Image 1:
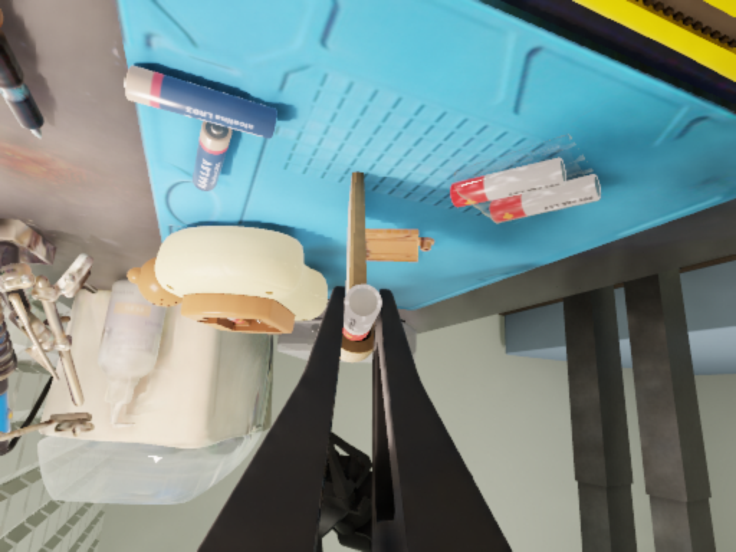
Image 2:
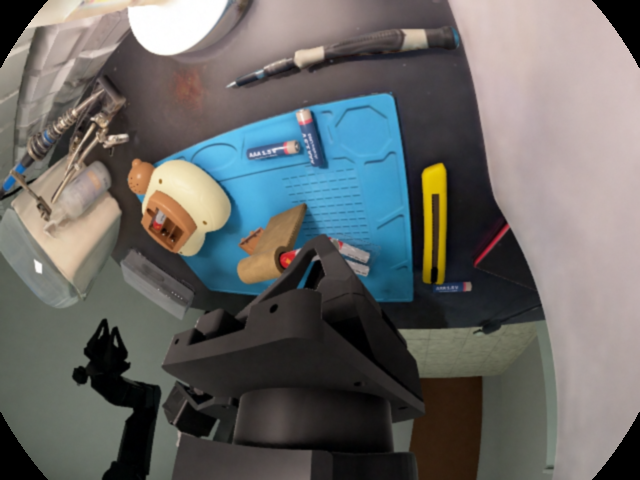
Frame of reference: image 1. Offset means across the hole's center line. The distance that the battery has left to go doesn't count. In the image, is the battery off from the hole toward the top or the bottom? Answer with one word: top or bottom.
bottom

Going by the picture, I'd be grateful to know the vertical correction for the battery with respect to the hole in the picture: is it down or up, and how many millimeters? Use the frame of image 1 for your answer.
Up, 1.4 mm

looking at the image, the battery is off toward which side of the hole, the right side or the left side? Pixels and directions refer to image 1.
the left side

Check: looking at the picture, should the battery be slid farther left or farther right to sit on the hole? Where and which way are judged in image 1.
Farther right
